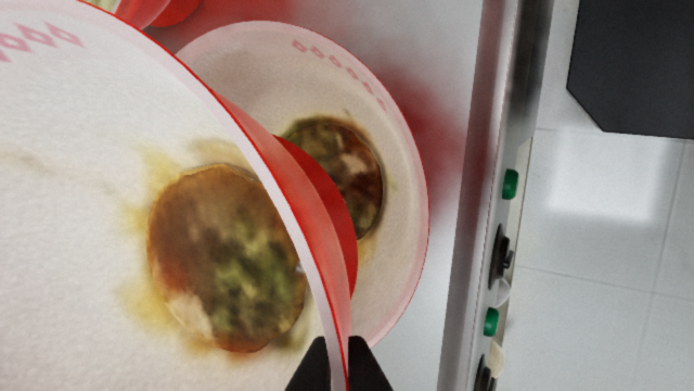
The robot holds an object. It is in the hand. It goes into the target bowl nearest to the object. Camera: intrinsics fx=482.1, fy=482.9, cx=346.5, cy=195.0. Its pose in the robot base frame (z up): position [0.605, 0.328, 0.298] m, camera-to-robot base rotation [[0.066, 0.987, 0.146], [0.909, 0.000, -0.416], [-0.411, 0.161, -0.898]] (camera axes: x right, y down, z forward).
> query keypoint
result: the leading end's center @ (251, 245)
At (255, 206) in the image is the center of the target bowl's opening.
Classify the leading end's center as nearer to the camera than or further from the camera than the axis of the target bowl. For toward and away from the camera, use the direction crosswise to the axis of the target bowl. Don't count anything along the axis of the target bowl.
nearer
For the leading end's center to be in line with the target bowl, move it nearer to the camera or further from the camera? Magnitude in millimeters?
further, 8.2 mm
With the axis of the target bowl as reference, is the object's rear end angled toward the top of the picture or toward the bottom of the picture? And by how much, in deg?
down, 1 degree
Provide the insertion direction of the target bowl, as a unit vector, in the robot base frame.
[0.00, 0.00, -1.00]
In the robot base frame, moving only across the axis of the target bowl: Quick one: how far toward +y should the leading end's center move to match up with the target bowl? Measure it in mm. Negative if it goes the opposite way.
-12.9
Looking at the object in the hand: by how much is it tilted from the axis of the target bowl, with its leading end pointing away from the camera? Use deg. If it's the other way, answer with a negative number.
1
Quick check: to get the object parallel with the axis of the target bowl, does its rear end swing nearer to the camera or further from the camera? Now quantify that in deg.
further, 1 degree
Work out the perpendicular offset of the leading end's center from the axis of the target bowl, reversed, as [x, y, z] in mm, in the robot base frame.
[-13.2, -12.9, 0.0]
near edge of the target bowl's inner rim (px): (409, 146)
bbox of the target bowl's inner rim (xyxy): [129, 28, 419, 368]
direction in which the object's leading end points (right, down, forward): [0.39, -0.18, 0.90]
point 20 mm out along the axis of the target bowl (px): (230, 214)
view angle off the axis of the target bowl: 37 degrees
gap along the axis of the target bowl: 23.8 mm
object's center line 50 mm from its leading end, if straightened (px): (169, 280)
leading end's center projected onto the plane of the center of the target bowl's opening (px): (279, 233)
